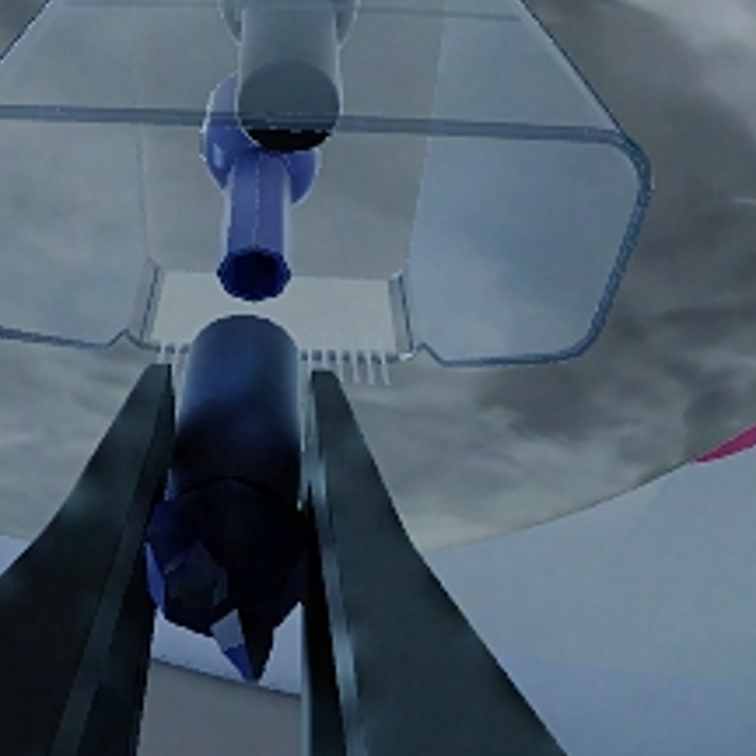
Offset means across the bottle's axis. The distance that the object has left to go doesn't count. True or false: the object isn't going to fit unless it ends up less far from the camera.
False
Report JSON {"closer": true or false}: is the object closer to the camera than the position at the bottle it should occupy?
{"closer": true}
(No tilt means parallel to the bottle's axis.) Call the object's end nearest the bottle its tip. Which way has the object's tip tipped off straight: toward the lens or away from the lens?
Away from the lens, by 14°.
